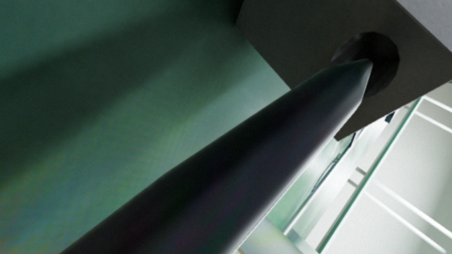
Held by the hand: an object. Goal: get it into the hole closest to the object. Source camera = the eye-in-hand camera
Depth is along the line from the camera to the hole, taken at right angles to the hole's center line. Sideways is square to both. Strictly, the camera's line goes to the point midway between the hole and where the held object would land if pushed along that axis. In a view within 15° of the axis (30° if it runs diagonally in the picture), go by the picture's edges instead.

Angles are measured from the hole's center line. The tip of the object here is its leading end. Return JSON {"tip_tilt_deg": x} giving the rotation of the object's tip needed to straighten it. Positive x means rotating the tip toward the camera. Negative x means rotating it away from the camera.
{"tip_tilt_deg": -11}
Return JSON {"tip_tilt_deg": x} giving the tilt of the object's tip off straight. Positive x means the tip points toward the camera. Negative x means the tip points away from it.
{"tip_tilt_deg": 11}
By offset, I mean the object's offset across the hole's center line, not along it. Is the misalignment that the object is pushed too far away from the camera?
No
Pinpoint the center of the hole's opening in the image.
[360, 68]
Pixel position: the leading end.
[366, 65]
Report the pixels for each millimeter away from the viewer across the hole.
1.9
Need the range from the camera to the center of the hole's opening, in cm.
11.7 cm
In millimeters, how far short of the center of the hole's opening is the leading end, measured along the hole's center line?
1.7 mm
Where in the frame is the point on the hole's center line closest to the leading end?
[358, 69]
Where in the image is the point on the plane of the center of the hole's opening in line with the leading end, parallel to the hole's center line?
[367, 63]
